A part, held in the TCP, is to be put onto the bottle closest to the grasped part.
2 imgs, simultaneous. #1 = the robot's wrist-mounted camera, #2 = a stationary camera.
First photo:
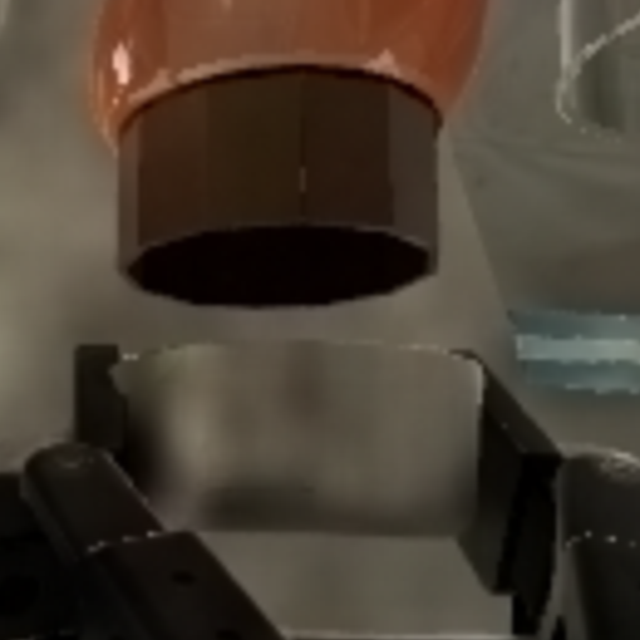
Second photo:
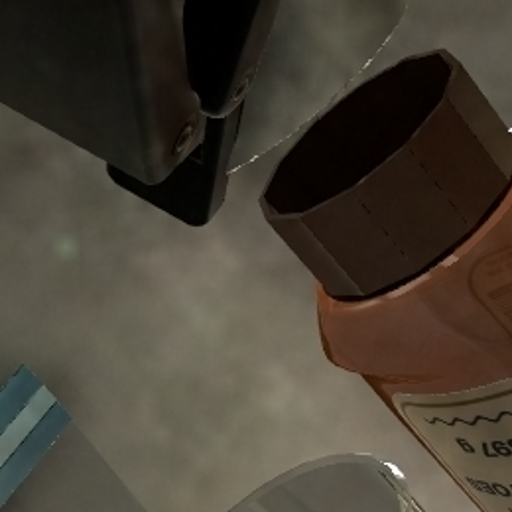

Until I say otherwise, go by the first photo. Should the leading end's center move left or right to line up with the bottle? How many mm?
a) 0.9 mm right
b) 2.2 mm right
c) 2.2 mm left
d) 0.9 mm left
c

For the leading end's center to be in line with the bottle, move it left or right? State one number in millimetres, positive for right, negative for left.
-2.2

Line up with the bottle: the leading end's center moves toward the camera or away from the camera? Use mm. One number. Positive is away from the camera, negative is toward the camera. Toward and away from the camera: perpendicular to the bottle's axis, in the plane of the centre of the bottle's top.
-2.4

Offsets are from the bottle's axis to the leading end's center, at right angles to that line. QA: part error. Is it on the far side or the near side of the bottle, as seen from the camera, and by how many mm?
Far side, 2.4 mm
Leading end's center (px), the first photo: (288, 373)
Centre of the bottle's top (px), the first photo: (273, 272)
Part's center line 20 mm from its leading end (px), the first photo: (287, 505)
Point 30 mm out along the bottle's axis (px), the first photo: (274, 470)
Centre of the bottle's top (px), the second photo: (355, 132)
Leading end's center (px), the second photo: (293, 82)
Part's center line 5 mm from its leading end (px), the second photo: (276, 61)
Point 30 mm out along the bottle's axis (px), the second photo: (255, 6)
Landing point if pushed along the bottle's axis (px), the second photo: (342, 143)
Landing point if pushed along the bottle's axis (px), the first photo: (287, 276)

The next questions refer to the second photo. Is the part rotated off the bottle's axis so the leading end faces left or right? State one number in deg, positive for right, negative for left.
0
